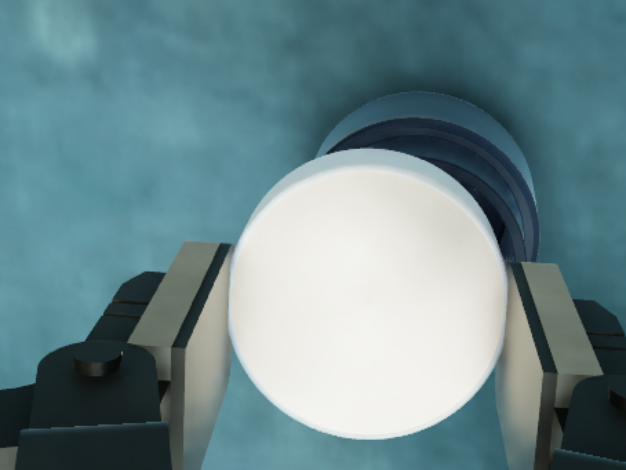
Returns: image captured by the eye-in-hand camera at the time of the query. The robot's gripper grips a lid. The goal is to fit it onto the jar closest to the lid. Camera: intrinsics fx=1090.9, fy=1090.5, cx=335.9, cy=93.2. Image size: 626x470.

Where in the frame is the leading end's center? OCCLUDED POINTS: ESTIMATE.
(368, 279)

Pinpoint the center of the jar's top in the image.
(412, 263)

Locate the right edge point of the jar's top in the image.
(526, 283)

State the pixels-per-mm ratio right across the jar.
6.3

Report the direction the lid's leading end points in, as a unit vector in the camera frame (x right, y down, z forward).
[0.05, -0.14, 0.99]

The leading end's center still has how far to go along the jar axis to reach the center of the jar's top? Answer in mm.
10.6 mm

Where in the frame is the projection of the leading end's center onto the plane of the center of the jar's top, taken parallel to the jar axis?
(374, 251)

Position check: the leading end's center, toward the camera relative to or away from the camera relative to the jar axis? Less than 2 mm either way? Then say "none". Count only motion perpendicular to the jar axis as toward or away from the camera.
none

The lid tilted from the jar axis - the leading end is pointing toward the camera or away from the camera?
Away

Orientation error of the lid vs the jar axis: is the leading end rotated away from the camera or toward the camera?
Away
